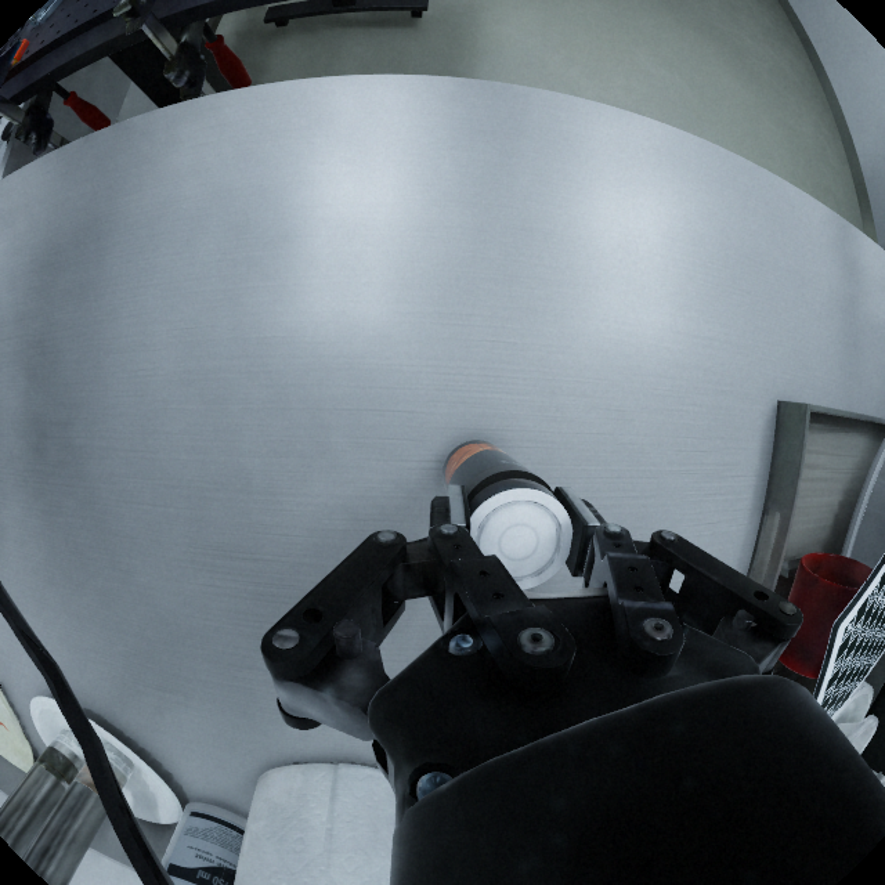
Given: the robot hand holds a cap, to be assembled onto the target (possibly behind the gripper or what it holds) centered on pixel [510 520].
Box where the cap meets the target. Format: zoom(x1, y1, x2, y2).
zoom(370, 390, 590, 610)
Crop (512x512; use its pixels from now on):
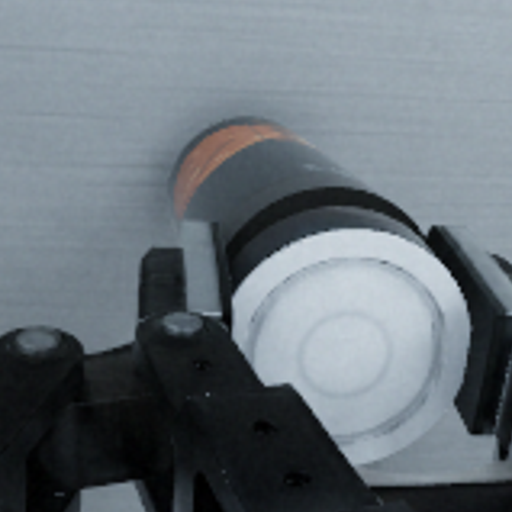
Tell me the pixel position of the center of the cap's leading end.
[332, 323]
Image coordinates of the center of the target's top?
[326, 304]
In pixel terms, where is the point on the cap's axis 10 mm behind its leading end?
[342, 348]
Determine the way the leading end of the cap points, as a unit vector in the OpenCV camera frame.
[0.00, -0.19, 0.98]
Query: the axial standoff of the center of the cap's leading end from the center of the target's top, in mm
3.2 mm
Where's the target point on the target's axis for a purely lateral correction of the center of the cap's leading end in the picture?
[330, 310]
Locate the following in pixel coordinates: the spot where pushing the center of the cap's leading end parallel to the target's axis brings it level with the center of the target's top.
[327, 317]
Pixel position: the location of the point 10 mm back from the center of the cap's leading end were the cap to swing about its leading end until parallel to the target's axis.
[347, 346]
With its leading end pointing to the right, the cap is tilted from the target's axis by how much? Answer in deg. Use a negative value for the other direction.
+4.2
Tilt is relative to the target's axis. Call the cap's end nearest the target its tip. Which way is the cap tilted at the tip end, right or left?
Right
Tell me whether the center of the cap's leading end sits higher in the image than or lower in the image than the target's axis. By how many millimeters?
lower, 2.4 mm
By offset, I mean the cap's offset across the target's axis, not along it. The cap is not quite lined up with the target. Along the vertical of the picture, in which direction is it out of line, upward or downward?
Downward
